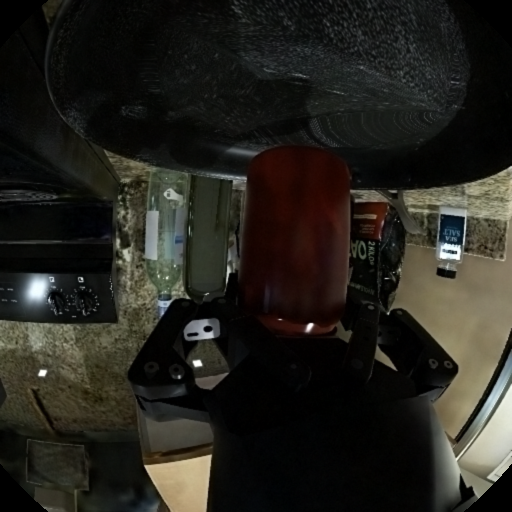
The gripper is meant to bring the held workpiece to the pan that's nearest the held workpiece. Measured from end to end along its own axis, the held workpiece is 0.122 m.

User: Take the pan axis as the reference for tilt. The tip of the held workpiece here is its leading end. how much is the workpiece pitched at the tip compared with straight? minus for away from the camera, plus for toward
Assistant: -11°
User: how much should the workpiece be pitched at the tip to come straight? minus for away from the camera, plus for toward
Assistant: +11°
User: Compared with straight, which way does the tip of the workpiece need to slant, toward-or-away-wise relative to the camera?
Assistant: Toward the camera
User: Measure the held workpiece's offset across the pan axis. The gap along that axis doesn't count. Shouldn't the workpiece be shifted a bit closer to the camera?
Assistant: Yes
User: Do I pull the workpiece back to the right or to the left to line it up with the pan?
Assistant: left
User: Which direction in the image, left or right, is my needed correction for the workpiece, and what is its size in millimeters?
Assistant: Left, 2.2 mm
